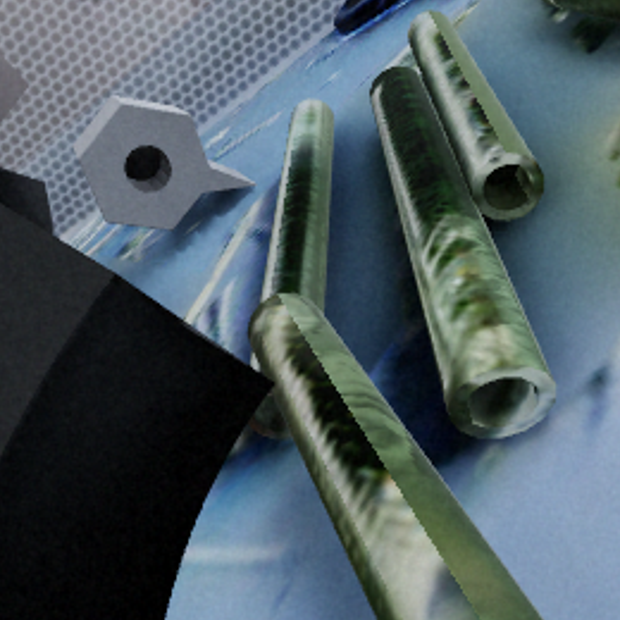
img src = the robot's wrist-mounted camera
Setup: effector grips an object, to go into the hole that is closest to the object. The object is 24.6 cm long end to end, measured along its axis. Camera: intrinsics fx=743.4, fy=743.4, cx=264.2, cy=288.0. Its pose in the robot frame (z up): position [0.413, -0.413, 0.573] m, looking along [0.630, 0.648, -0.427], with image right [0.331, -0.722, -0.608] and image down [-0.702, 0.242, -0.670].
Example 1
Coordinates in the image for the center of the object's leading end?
(286, 329)
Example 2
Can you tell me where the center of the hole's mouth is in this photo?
(148, 169)
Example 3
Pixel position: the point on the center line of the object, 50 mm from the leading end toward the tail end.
(335, 412)
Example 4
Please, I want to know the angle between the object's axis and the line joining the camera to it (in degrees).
29.1°
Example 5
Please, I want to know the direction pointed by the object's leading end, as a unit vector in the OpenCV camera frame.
[-0.22, -0.37, 0.90]
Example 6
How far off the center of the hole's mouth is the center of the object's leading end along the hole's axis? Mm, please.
Unclear when looking along the axis: about 205 to 250 mm. A side view would help.
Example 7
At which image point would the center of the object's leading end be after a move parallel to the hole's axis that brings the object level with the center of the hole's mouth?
(163, 187)
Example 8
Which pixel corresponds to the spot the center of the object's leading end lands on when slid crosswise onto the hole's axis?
(259, 297)
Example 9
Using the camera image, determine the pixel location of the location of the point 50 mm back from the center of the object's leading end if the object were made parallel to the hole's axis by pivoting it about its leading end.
(348, 402)
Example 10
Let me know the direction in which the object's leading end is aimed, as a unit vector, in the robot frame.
[0.75, 0.66, 0.00]
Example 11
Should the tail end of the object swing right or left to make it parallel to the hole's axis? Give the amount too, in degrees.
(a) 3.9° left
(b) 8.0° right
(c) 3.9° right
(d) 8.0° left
c
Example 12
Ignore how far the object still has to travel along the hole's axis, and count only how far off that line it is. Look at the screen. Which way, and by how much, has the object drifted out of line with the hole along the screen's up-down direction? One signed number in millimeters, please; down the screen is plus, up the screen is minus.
+11 mm
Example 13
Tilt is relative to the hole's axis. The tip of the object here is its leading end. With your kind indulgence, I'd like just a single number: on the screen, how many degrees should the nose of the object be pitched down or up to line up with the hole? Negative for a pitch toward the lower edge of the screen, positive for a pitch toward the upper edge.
-2.9°
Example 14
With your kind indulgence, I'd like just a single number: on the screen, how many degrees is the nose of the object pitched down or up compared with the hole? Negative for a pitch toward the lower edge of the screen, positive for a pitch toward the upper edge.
+2.9°
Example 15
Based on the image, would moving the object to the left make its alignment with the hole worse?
No
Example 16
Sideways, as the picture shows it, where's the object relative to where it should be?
Too far right
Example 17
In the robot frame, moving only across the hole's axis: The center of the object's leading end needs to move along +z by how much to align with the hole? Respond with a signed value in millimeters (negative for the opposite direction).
14
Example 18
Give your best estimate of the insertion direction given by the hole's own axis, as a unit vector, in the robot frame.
[0.70, 0.72, 0.00]
